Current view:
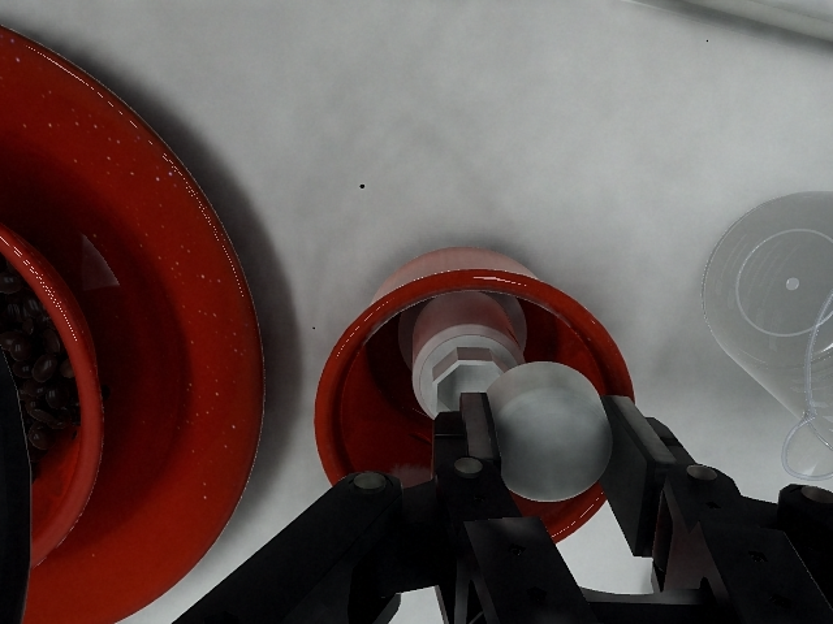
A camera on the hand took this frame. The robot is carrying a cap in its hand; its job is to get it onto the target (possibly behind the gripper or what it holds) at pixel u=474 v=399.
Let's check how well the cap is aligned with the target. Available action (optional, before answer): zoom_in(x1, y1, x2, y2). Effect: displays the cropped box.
zoom_in(370, 280, 640, 550)
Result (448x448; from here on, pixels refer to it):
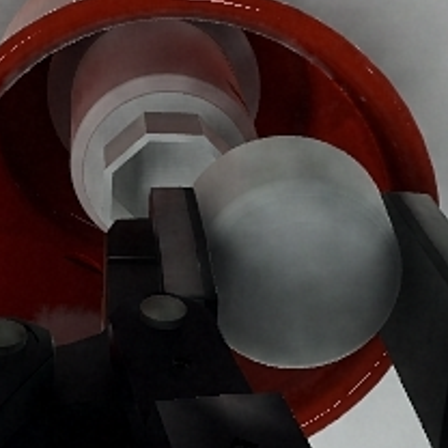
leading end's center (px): (281, 233)
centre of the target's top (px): (172, 199)
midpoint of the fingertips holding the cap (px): (278, 248)
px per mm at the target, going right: 5.5
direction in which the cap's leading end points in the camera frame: [0.02, -0.28, 0.96]
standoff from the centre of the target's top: 28.0 mm
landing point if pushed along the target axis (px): (256, 167)
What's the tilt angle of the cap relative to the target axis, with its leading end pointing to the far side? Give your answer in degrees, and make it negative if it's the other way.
-1
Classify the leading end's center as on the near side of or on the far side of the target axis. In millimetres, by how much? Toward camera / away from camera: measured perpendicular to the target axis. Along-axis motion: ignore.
1.9 mm to the near side
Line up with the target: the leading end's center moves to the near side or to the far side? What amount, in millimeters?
1.9 mm to the far side
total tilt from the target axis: 1°
